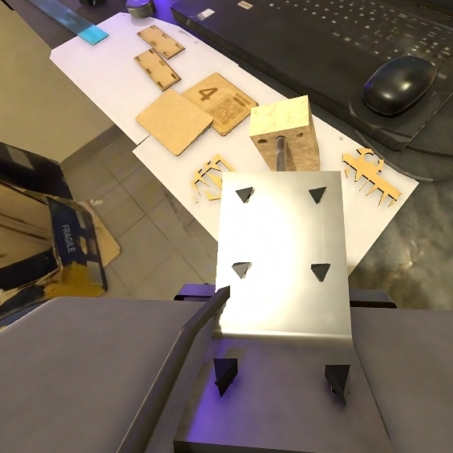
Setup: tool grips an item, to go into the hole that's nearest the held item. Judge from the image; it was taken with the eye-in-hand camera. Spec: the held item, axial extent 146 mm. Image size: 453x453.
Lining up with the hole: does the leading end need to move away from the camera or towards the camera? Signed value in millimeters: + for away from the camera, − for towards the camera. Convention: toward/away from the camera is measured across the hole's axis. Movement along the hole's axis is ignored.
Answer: 2
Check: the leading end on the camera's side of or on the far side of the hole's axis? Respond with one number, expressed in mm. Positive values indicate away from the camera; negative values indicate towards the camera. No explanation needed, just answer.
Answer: -2
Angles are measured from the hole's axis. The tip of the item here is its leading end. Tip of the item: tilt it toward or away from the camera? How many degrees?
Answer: Toward, 7°
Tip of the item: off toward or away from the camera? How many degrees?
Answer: Away, 7°
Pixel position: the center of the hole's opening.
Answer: (281, 138)
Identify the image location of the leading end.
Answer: (281, 140)
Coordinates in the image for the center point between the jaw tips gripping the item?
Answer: (281, 254)
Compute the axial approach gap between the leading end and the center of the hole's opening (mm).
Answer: 3 mm
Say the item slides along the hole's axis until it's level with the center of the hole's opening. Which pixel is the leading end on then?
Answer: (281, 137)
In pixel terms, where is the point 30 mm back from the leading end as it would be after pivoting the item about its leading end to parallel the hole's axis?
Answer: (280, 170)
